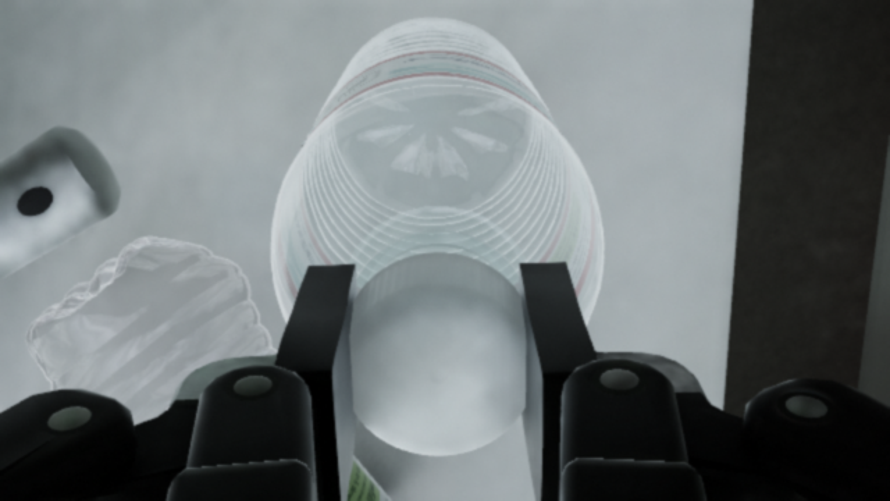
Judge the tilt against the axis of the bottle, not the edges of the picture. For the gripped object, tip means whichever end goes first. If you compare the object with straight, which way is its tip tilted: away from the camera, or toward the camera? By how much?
Toward the camera, 4.5 degrees
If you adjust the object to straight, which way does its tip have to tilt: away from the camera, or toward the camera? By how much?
Away from the camera, 4.5 degrees
